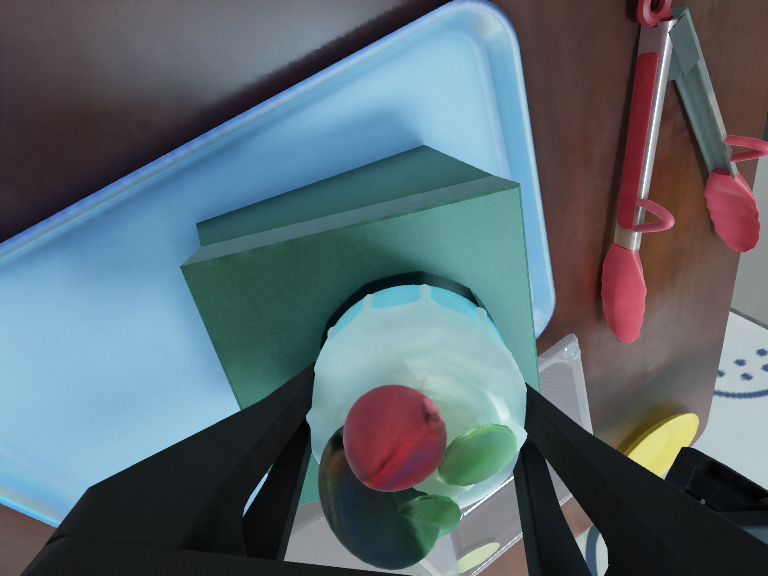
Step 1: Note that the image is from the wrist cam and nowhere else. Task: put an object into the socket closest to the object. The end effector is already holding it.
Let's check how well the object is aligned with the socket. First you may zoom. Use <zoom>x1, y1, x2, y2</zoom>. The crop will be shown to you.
<zoom>210, 166, 620, 576</zoom>
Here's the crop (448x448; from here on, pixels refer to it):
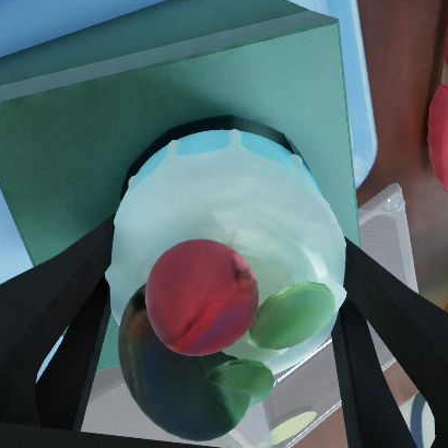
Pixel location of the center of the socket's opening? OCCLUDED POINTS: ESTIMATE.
(218, 209)
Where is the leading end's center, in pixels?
(223, 224)
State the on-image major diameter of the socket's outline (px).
201 px
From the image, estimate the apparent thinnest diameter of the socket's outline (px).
171 px
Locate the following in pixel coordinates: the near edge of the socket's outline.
(187, 120)
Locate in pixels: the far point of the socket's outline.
(244, 285)
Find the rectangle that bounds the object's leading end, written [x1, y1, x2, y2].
[123, 129, 325, 306]
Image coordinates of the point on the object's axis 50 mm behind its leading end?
(225, 336)
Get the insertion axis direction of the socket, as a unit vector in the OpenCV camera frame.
[-0.12, -0.35, 0.93]
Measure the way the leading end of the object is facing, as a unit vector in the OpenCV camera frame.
[0.06, -0.33, 0.94]
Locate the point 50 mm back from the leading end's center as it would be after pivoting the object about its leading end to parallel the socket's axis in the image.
(262, 339)
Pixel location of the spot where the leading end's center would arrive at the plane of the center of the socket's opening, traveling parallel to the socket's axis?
(218, 210)
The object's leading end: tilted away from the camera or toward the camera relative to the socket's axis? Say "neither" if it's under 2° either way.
Away
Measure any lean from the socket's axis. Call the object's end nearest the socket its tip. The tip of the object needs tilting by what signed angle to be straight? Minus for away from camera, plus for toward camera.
+4.2°
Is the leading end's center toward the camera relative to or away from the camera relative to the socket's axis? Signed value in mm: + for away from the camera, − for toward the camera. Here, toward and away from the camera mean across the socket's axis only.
0.5
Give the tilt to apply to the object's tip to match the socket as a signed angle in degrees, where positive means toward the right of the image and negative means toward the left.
-9.0°
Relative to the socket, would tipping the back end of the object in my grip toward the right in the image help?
Yes
